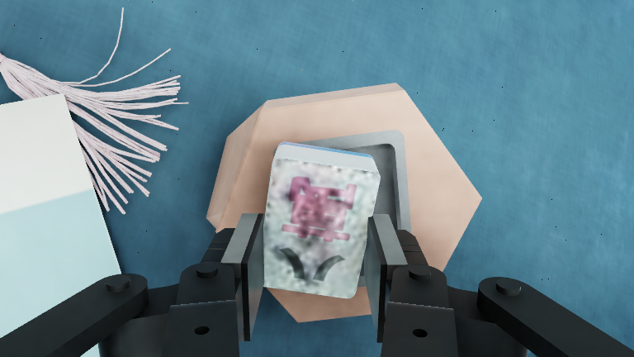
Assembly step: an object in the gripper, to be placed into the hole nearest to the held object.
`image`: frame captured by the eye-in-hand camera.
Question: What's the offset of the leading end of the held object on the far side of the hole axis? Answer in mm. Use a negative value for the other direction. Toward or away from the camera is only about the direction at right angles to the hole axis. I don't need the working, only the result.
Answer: -5.5
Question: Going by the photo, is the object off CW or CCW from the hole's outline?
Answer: It's off 17° CW.
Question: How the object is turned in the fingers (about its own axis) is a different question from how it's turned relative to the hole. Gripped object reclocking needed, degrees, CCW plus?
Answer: +9°
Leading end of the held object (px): (316, 207)
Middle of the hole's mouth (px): (347, 215)
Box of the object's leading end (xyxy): [262, 139, 374, 270]
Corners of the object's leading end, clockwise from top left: (278, 139), (374, 154), (351, 270), (262, 257)
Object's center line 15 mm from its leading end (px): (316, 224)
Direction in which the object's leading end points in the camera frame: [0.01, -0.29, 0.96]
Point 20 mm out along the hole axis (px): (350, 239)
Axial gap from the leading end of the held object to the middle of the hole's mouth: 4.5 mm
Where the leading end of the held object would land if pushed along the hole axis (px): (316, 203)
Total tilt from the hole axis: 1 degree
